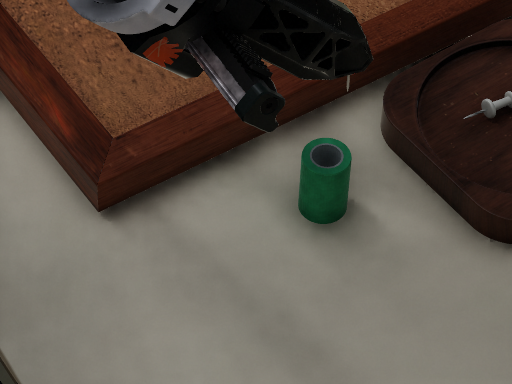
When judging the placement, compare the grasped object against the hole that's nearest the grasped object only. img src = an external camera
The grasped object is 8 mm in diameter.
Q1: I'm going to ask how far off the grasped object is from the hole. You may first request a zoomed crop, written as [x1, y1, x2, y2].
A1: [270, 50, 420, 200]
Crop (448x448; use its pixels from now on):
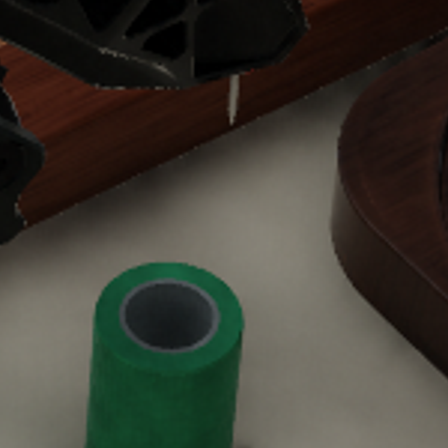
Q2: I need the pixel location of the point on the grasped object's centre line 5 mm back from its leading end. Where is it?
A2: x=233, y=92
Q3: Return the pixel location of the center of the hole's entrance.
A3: x=169, y=315
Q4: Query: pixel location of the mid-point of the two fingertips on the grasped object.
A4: x=267, y=13
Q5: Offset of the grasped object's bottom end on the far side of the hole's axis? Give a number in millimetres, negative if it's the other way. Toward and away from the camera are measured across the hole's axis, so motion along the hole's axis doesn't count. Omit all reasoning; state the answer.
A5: +6
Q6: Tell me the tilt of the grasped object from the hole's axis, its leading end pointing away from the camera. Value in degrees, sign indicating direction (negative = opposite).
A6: -4
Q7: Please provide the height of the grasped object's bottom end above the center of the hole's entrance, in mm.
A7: 29 mm
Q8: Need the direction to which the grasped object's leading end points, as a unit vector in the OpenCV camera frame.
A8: [-0.02, 0.71, 0.70]
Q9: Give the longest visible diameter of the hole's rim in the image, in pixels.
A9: 89 px
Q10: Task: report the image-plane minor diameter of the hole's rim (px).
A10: 65 px
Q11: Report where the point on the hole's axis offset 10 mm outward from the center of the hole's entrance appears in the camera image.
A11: x=173, y=261
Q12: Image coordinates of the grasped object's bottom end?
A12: x=231, y=123
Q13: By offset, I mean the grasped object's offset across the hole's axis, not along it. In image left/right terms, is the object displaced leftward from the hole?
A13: No
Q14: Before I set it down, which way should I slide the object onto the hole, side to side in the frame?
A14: Left
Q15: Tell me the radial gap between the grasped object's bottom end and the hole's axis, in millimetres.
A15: 8 mm
